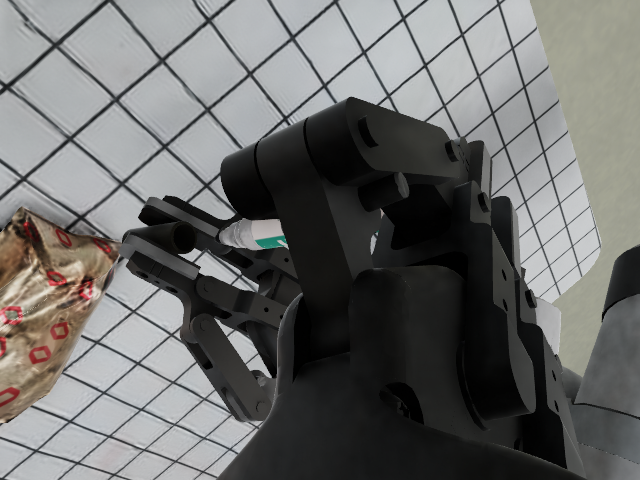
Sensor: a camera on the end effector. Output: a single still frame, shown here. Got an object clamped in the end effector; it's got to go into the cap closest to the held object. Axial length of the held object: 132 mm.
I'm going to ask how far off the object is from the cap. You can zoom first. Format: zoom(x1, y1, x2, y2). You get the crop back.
zoom(150, 180, 260, 290)
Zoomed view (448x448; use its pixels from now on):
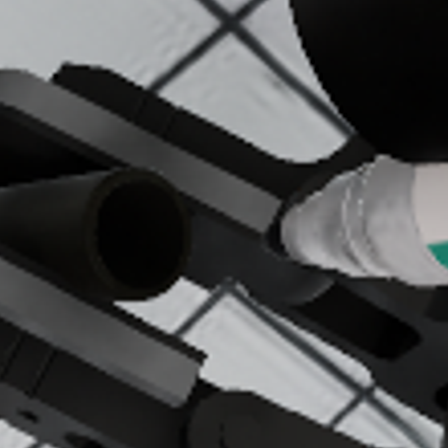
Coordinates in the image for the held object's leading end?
(263, 241)
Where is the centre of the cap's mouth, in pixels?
(141, 234)
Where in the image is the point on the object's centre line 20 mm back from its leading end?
(371, 221)
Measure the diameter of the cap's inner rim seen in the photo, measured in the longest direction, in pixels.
110
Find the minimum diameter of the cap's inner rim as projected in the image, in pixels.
88
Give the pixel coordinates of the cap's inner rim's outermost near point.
(96, 237)
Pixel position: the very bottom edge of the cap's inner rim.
(145, 289)
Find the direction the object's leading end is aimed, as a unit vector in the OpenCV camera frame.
[-0.71, 0.11, 0.70]
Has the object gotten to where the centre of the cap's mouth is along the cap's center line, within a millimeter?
No
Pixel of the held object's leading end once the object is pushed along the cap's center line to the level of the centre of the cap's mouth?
(162, 249)
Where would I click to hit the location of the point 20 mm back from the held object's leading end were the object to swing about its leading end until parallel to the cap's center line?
(383, 231)
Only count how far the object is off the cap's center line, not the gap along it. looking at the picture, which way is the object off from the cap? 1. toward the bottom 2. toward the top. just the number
1
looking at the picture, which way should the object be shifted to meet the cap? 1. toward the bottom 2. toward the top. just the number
2
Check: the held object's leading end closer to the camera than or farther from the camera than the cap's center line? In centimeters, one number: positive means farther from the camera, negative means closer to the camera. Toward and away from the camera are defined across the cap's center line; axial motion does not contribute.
0.30
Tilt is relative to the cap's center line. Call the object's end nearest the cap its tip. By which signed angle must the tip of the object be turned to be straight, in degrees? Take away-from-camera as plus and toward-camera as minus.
-5°
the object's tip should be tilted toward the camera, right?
yes
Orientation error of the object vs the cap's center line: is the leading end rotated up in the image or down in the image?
Down
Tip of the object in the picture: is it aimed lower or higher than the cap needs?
lower
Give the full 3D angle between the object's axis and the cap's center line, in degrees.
6
